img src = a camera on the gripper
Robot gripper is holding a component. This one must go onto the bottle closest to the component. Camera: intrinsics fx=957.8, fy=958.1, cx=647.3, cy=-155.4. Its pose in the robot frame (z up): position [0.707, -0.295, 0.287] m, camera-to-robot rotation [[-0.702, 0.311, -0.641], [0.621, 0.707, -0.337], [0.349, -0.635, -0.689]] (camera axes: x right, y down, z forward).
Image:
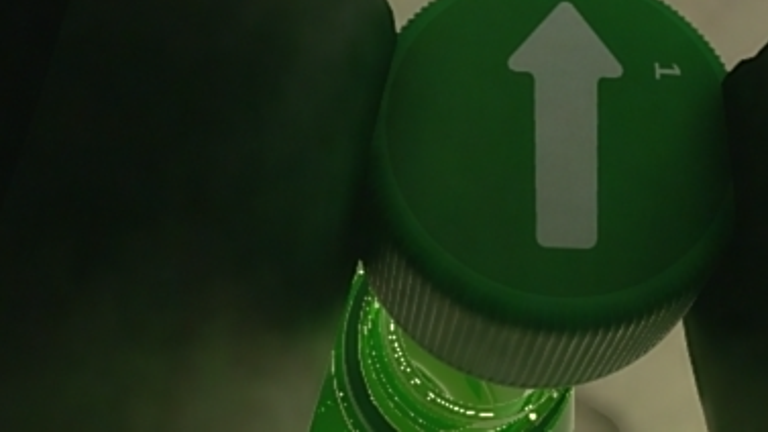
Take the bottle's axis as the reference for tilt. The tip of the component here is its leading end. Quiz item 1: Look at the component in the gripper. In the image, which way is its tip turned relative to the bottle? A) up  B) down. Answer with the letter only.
B

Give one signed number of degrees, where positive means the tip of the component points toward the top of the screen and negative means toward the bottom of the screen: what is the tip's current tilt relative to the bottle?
-3

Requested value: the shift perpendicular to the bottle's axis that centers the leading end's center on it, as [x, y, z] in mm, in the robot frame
[-8.0, 0.2, 0.0]

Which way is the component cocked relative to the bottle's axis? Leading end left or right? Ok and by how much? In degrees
7° right

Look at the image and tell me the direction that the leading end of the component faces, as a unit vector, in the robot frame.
[-0.06, 0.12, -0.99]

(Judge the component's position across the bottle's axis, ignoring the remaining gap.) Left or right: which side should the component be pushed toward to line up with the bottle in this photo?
right

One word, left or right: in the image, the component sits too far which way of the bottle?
left

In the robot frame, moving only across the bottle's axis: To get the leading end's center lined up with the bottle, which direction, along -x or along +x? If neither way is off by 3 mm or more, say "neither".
-x

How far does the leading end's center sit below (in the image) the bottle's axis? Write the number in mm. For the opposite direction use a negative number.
5

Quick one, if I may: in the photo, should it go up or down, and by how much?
Up, 5 mm

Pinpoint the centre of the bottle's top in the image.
(489, 303)

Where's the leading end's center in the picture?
(540, 191)

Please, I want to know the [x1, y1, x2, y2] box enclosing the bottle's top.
[385, 202, 585, 419]

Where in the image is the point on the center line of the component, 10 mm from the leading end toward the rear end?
(560, 133)

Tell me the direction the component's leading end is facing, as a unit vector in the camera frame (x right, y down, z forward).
[-0.23, 0.69, 0.68]

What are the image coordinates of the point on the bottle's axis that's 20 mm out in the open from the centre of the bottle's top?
(533, 246)

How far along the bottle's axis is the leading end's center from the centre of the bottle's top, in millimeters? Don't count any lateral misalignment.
46 mm

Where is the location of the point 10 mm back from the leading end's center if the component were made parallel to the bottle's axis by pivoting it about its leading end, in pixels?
(576, 141)

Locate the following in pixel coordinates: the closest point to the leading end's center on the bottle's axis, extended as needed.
(611, 144)

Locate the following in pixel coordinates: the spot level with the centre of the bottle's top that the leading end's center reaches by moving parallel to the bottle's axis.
(432, 344)
